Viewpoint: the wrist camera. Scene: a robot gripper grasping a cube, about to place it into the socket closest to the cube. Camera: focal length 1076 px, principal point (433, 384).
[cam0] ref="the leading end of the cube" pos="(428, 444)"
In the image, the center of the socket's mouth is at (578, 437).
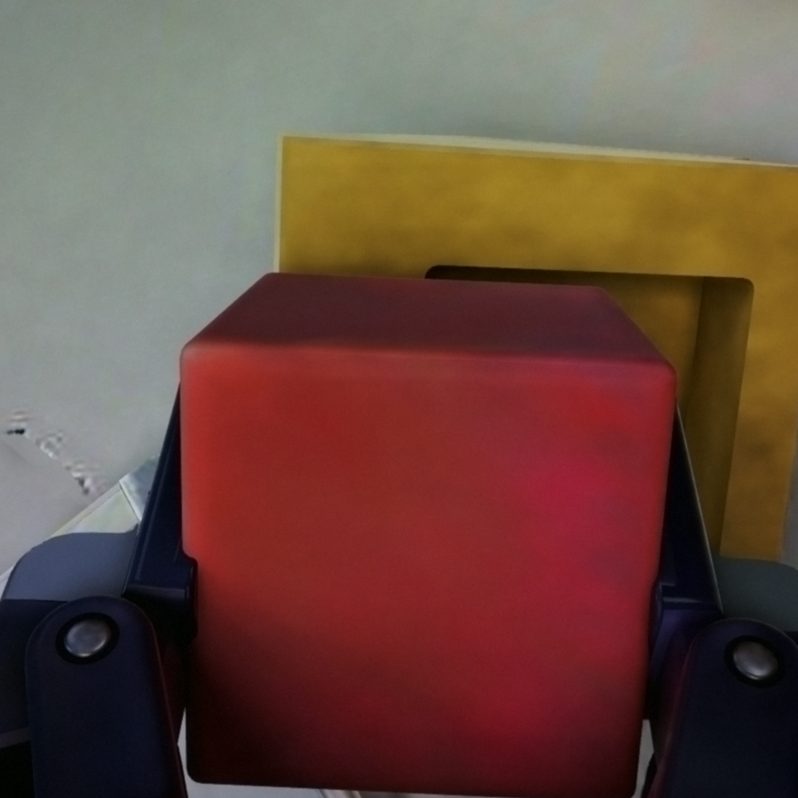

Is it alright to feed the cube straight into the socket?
No. Swing the cube's rear end 10° right, pivoting on its leading end. Move the cube 27.9 mm right and 4.8 mm down in the image. Then slide it straight in.
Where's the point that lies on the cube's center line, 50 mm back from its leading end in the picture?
(418, 588)
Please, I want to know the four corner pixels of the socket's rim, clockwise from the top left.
(425, 264), (755, 278), (714, 589), (405, 592)
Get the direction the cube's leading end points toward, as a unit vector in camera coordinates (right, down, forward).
[0.01, -0.25, 0.97]
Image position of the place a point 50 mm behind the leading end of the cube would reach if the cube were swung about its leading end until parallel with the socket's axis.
(501, 585)
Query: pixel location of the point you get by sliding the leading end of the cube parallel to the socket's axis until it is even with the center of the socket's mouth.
(413, 416)
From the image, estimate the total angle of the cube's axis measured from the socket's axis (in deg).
10°
